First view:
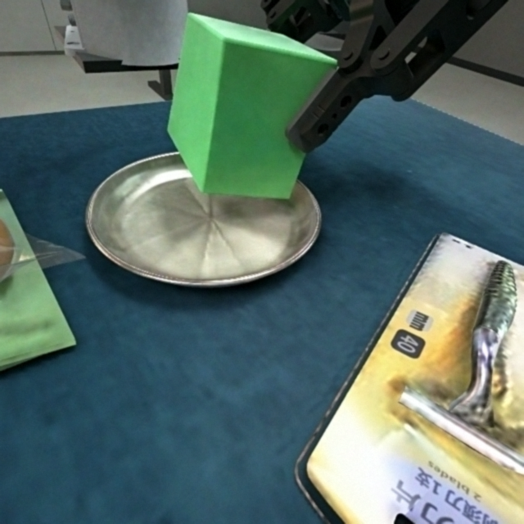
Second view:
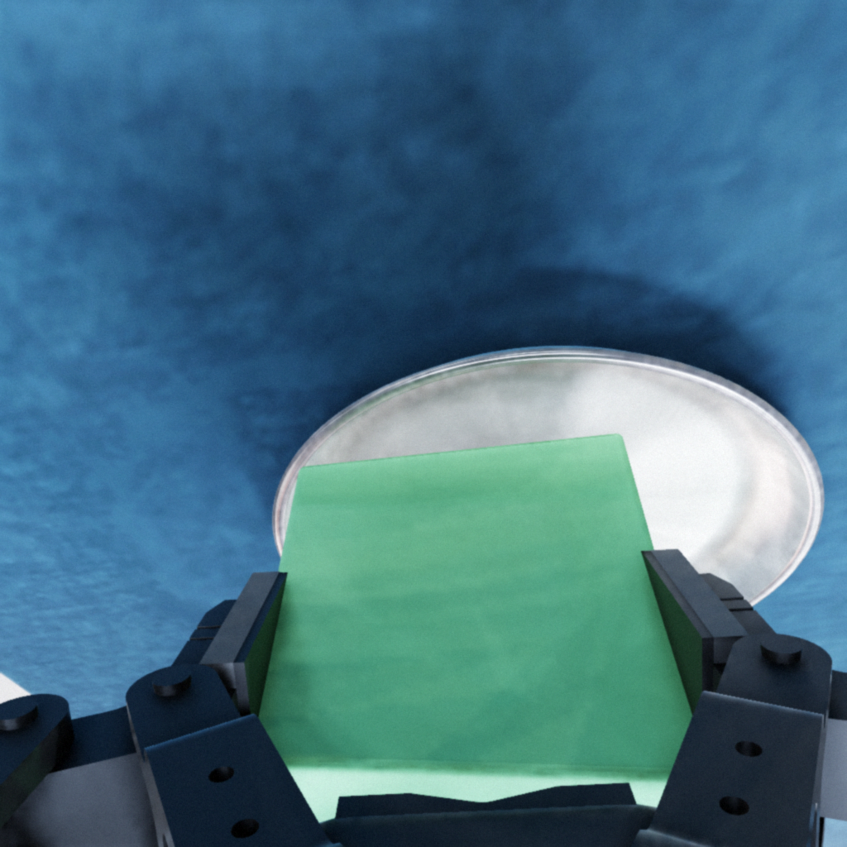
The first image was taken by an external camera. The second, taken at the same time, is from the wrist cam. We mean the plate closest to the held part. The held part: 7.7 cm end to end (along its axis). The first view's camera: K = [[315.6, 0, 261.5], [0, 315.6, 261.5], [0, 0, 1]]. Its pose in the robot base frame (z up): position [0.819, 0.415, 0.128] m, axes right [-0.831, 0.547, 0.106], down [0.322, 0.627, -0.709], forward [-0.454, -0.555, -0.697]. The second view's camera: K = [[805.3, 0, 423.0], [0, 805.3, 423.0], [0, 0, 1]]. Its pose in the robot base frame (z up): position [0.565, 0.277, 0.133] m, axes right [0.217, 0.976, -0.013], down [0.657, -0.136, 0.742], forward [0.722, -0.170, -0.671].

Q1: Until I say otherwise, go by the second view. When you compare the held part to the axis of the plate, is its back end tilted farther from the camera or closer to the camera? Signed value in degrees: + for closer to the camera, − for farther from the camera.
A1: 14
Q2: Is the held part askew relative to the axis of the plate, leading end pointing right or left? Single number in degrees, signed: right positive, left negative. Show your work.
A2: Leading end at (466, 550)
50 mm back along its center line: (488, 734)
If it were straight, that would be at (472, 767)
The difference has a component of 19.8 px right
At about 5.26 px/mm, that's 19.8 / 5.26 = 3.8 mm
Its back end leans asin(3.8 / 50) = 4° that way, so its leading end points left
So: -4
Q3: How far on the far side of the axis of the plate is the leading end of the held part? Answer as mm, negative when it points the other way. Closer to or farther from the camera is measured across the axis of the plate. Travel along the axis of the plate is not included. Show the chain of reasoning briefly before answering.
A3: The second view: leading end at (466, 550), plate at (538, 546)
The first view: leading end at (227, 164), plate at (209, 201)
Let g be the gap along the axis, d the offset away from the second view's camera, and s the offset to the right in the second view
s ≈ -17.8 mm
In the second view it looks -0.2 mm out along the axis: 0.84 g + 0.55 d + 0.03 s = -0.2
In the first view it looks 11.4 mm across the axis (right is positive): -0.94 d + 0.34 s = 11.4
Solving: g = 12.6 mm, d = -18.6 mm
So: -18.6
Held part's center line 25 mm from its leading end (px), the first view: (239, 127)
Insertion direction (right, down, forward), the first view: [-0.11, 0.71, 0.70]
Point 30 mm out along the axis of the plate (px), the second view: (548, 653)
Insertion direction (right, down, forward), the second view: [0.01, -0.74, 0.67]
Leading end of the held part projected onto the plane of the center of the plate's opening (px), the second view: (465, 508)
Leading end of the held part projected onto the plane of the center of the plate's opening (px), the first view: (226, 181)
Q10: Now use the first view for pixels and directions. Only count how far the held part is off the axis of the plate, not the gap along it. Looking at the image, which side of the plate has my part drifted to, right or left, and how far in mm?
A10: Right, 10.7 mm
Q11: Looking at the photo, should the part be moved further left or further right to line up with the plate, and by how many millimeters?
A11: Further left, 10.7 mm
